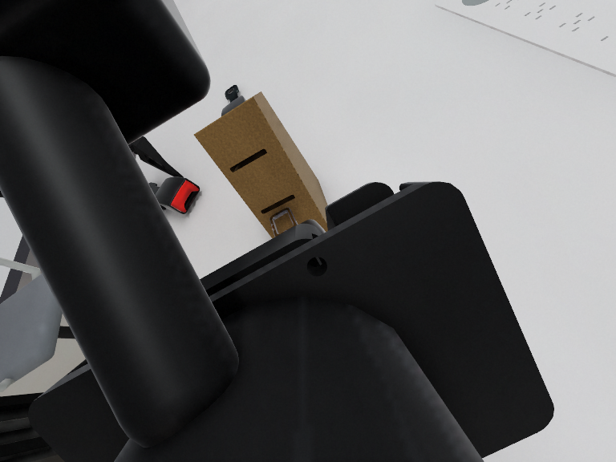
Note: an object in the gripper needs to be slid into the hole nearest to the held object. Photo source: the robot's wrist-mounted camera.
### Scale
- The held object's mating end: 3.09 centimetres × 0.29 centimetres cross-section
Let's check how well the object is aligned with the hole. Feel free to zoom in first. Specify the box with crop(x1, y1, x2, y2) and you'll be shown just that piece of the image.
crop(230, 180, 330, 280)
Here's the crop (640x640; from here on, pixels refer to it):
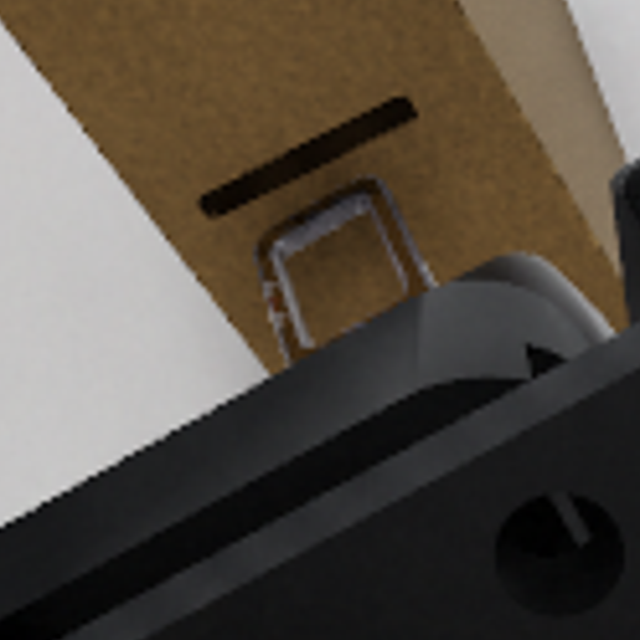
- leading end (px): x=315, y=209
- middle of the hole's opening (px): x=305, y=158
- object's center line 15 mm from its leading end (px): x=339, y=269
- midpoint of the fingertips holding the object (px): x=451, y=556
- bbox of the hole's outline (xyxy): [198, 95, 416, 220]
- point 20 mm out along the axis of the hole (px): x=293, y=234
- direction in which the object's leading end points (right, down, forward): [-0.29, -0.56, 0.78]
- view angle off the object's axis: 33°
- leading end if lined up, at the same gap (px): x=304, y=163
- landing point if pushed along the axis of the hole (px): x=316, y=203

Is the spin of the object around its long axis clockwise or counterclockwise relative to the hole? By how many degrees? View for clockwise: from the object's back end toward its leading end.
2° clockwise

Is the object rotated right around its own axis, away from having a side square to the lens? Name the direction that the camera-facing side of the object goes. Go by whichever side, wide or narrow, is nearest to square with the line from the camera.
no

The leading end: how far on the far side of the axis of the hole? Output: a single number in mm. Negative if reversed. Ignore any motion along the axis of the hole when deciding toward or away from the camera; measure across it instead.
6.4

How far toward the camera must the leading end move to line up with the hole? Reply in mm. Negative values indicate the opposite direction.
6.4

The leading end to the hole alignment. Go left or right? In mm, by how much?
2.3 mm left

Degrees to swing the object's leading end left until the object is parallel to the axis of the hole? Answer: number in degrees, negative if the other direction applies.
-15

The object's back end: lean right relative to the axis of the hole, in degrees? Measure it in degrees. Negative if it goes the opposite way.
15
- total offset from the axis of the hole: 6.8 mm
